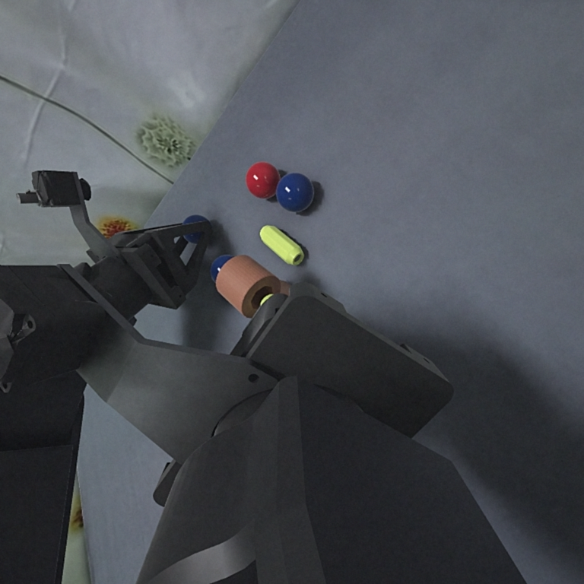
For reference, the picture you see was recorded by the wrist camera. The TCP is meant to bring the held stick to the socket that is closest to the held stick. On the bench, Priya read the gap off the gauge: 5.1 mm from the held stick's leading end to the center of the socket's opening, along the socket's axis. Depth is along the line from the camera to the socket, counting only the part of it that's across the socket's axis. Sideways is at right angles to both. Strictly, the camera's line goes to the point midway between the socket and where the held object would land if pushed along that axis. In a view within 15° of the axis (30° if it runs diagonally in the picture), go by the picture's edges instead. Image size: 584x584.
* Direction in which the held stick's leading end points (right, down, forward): [-0.59, -0.59, 0.54]
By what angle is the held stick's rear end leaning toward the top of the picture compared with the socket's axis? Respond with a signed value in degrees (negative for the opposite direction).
-6
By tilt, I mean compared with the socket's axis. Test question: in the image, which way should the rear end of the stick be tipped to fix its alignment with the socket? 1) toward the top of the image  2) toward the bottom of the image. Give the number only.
1
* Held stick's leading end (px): (268, 301)
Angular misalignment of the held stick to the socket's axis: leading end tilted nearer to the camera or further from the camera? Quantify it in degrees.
1 degree further
